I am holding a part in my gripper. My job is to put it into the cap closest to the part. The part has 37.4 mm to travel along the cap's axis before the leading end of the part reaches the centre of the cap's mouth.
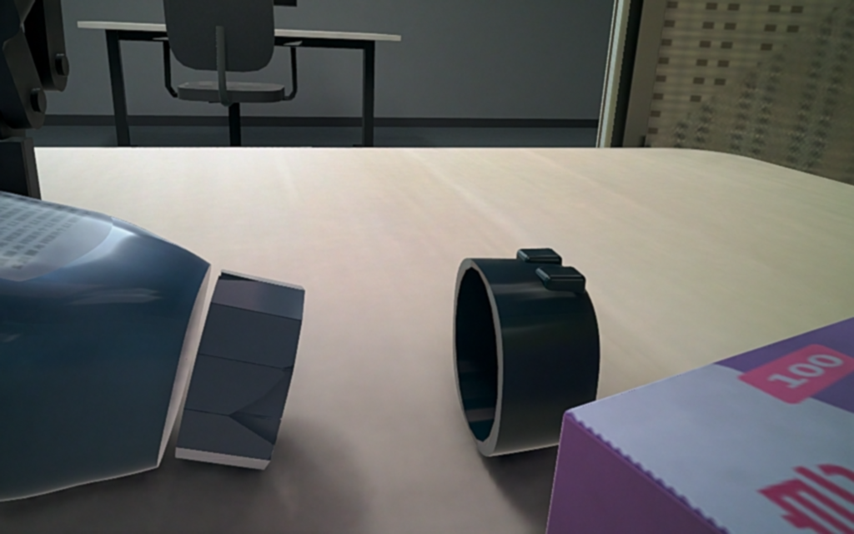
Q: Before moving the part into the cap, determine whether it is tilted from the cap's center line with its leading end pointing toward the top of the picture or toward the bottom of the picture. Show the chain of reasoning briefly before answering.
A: Leading end at (284, 375)
30 mm back along its center line: (120, 344)
If it were straight, that would be at (118, 384)
The difference has a component of 39.6 px toward the top of the picture
At about 5.51 px/mm, that's 39.6 / 5.51 = 7.2 mm
Its tail end leans asin(7.2 / 30) = 14° that way, so its leading end points toward the bottom of the picture
So: Down
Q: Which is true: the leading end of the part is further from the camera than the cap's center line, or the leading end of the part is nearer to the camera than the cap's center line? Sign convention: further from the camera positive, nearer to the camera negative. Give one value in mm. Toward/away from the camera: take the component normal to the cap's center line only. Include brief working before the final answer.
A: Leading end at (284, 375), cap at (474, 353)
Gap along the axis ≈ 37.4 mm
Pushed straight in, it lands at (473, 364)
Its miss has a component of 1.7 px further from the camera
Scale that way ≈ 1.18 px/mm
Offset = 1.7 / 1.18 = 1.4 mm
So: 1.4
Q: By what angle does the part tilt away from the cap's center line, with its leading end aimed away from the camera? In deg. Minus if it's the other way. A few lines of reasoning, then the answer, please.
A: If it were straight, the part would be seen about 92° from end-on
It's seen about 85° from end-on
Its tail end leans 92 - 85 = 7° nearer to the camera, so its leading end points further from the camera
So: 7
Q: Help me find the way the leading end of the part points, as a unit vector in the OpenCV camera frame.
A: [0.94, 0.22, 0.25]
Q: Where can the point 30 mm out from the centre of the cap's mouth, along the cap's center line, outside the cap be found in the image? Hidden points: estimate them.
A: (323, 361)
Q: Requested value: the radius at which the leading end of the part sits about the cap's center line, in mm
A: 2.6
